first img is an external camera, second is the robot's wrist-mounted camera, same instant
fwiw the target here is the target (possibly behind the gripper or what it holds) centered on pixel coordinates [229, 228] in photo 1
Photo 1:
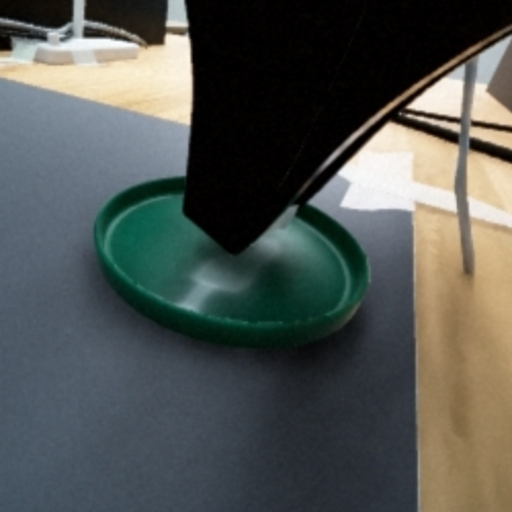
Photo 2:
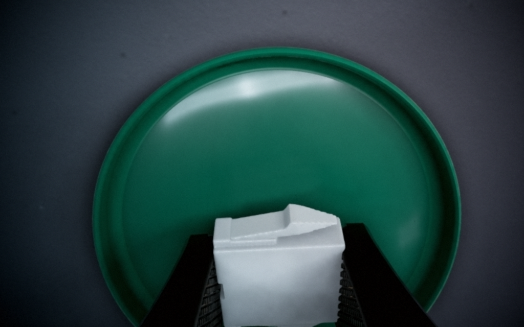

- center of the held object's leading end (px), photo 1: [238, 206]
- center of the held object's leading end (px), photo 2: [279, 258]
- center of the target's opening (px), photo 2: [277, 235]
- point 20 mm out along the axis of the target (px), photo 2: [281, 279]
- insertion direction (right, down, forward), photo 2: [-0.01, -0.31, 0.95]
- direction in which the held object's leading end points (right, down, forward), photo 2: [-0.01, -0.53, 0.85]
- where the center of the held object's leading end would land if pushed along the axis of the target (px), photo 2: [278, 240]
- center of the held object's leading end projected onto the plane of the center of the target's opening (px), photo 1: [233, 230]
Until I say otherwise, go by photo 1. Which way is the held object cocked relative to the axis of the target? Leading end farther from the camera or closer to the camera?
farther
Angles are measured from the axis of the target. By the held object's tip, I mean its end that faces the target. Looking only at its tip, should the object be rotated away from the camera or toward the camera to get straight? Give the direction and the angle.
Toward the camera, 7°
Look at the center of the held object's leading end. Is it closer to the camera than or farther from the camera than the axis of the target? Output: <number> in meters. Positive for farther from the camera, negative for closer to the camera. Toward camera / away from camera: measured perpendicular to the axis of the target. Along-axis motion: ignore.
-0.0005
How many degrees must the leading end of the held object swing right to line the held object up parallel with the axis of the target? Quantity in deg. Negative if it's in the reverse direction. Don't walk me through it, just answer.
12
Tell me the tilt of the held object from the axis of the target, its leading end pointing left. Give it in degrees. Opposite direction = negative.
12
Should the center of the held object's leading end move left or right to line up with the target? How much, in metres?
left, 0.0011 m
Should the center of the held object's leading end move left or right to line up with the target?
left
